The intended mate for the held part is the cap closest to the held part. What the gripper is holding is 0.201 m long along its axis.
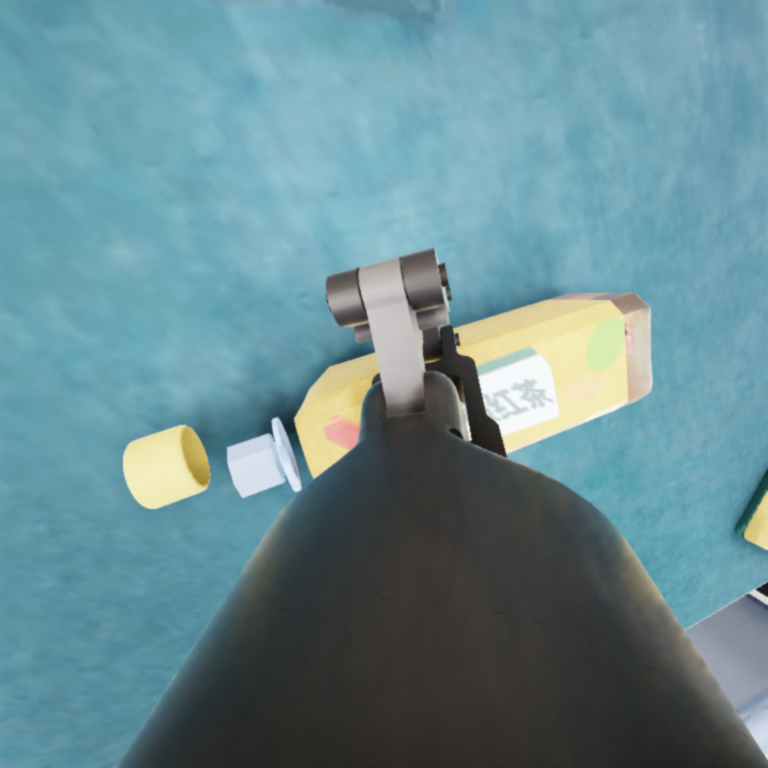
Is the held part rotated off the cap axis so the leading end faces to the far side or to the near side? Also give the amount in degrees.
1° to the near side

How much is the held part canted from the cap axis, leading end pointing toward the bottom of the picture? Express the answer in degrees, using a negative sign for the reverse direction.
-1

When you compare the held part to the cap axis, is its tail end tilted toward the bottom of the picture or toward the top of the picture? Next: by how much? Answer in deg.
1° down

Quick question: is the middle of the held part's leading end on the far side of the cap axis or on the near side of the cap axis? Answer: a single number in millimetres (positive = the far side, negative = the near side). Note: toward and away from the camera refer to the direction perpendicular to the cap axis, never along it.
4.5

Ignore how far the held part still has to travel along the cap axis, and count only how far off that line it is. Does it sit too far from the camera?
Yes.
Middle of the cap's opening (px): (196, 456)
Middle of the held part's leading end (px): (236, 471)
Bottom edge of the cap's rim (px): (205, 485)
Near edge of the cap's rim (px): (185, 459)
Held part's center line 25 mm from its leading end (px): (293, 451)
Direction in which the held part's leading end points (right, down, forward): [-0.93, 0.31, -0.21]

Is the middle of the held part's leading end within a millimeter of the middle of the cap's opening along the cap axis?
No
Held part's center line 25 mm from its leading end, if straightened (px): (293, 451)
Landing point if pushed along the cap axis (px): (208, 482)
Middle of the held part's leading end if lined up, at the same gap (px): (225, 446)
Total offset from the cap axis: 12.7 mm
